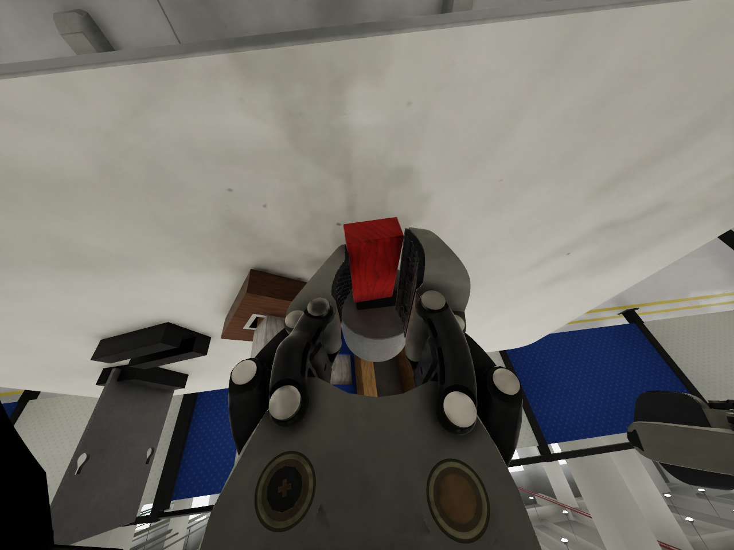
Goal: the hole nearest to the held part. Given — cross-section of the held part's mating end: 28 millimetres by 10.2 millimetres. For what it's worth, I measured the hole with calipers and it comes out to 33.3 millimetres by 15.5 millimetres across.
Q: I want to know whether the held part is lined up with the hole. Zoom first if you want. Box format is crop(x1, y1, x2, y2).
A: crop(290, 200, 420, 330)
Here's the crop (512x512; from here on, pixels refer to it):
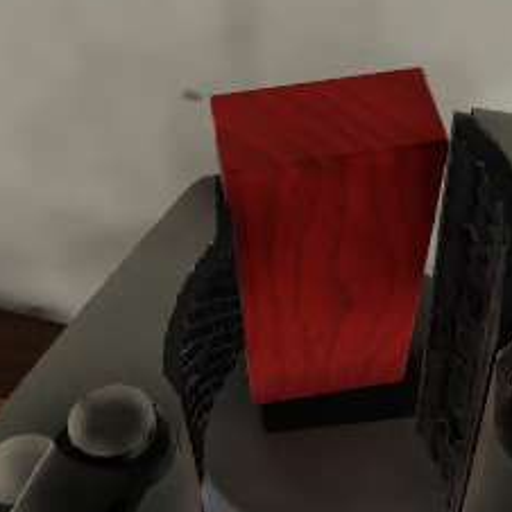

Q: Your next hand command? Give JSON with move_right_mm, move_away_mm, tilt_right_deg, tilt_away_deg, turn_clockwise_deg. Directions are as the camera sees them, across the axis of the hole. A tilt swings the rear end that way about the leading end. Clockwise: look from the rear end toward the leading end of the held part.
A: {"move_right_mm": 3.8, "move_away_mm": 0.5, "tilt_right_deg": 1, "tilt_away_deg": -1, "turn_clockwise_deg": 3}

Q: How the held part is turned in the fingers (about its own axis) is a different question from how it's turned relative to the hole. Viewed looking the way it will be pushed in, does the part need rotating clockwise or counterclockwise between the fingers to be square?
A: clockwise

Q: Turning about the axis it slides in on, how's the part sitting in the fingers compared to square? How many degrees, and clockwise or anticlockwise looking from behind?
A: 12.1 degrees anticlockwise

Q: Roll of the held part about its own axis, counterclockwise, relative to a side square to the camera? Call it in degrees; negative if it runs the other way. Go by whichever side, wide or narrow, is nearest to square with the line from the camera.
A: 10.9
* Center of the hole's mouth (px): (347, 386)
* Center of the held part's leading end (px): (326, 382)
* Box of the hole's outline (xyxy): [254, 341, 443, 433]
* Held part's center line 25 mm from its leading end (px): (326, 307)
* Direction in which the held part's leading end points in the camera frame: [0.02, 0.56, 0.83]
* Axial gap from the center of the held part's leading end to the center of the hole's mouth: 2.0 mm
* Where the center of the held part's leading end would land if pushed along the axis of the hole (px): (326, 387)
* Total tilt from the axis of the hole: 1.2°
